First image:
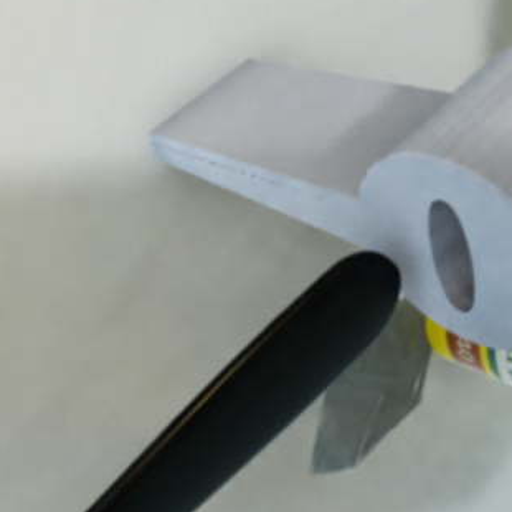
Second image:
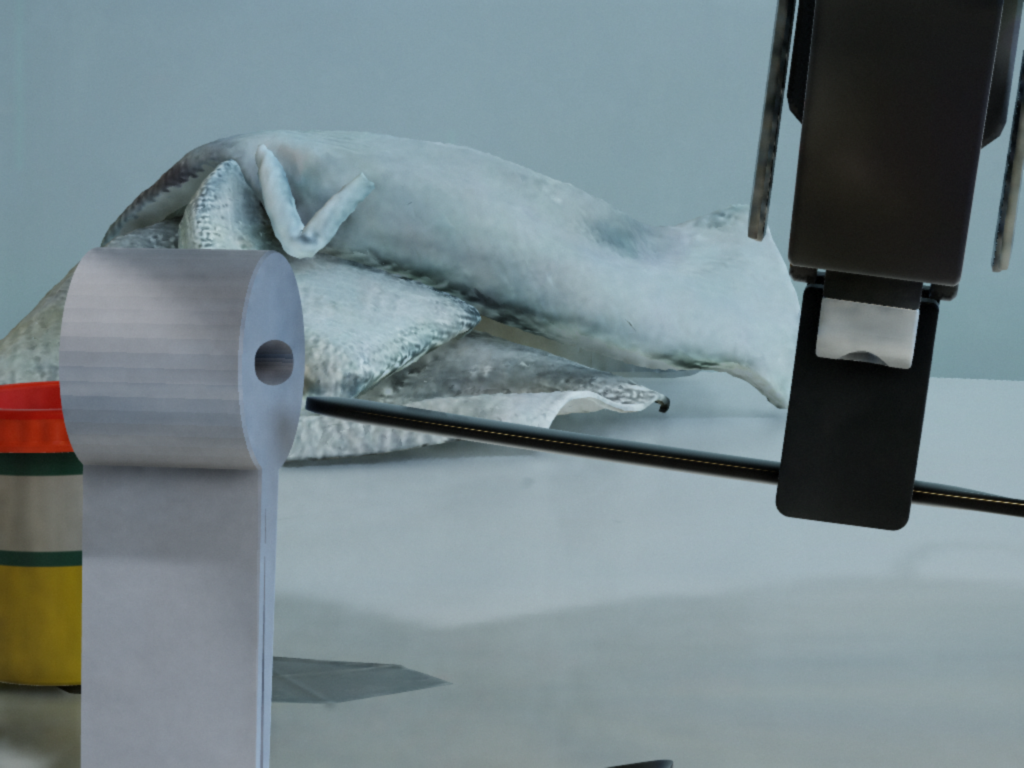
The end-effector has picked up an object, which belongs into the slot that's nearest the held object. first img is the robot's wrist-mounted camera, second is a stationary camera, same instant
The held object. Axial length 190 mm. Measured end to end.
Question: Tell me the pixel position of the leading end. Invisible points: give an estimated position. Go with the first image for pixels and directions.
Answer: (394, 268)
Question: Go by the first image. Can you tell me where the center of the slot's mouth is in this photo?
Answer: (451, 259)
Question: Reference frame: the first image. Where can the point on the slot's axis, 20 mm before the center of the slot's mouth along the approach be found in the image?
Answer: (370, 344)
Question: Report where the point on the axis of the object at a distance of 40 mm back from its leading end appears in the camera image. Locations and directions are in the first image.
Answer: (205, 450)
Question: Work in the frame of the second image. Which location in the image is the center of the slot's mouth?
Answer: (274, 362)
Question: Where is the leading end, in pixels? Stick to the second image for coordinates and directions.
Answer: (306, 402)
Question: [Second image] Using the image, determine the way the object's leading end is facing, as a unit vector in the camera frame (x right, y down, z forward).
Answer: [-0.98, -0.14, 0.11]
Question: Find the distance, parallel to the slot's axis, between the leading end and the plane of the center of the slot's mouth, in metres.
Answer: 0.0058 m
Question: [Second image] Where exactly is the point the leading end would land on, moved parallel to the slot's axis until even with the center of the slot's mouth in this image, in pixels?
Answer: (273, 402)
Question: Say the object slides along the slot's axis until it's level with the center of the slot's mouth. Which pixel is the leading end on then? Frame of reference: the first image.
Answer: (417, 246)
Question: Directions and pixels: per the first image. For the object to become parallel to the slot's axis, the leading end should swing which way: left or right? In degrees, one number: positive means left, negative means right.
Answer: 1.5
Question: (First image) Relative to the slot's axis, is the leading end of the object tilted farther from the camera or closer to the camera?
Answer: closer
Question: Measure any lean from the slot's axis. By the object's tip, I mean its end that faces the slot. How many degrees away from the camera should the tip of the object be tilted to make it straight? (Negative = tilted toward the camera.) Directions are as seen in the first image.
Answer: 8.8°
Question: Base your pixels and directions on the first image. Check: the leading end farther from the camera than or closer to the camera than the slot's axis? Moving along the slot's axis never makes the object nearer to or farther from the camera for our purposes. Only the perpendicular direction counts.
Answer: farther
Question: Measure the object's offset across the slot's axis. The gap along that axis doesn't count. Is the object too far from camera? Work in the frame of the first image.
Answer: Yes
